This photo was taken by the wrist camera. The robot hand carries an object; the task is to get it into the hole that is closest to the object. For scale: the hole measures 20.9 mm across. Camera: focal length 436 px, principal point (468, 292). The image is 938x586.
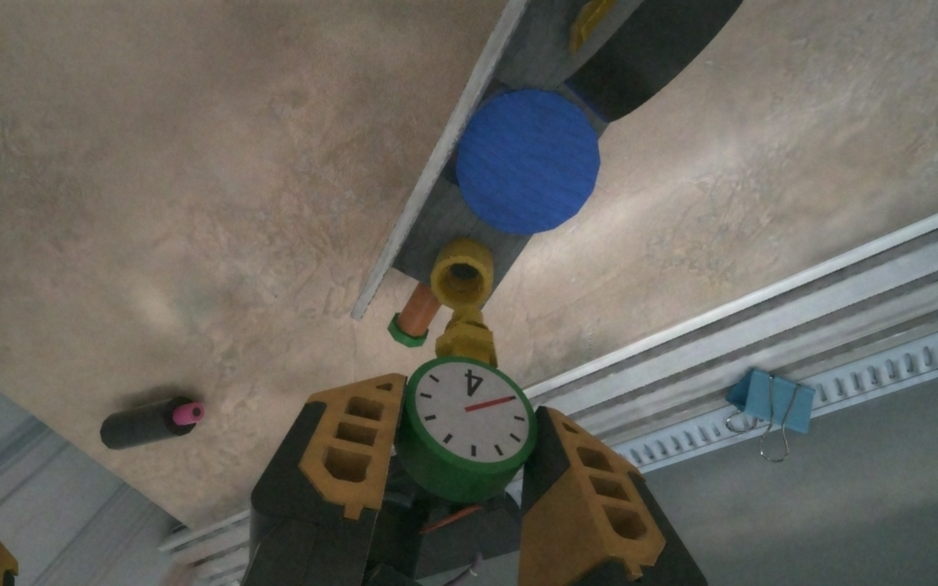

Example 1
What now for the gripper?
Swing the object's tail end 5 degrees to the left and 6 degrees nearer to the camera, pivoting on its leading end. Move the object 6 mm to the left and 10 mm nearer to the camera. Then push it straight in.
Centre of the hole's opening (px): (460, 284)
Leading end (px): (467, 315)
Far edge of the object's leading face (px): (465, 327)
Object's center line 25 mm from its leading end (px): (466, 352)
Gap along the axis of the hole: 10 mm
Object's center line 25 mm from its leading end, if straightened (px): (462, 347)
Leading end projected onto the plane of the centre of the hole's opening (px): (469, 304)
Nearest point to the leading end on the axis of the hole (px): (458, 294)
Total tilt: 8 degrees
